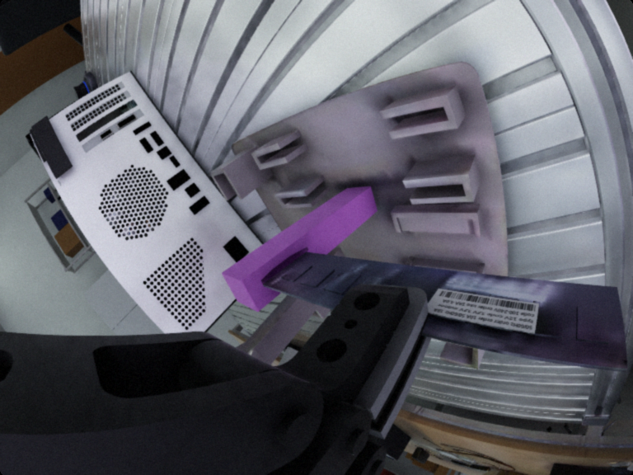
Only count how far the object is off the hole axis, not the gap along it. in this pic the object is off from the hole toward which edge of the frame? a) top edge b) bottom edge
b
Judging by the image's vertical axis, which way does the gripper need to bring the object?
Up
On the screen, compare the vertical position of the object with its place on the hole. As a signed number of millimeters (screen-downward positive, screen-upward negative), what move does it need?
-1.7 mm
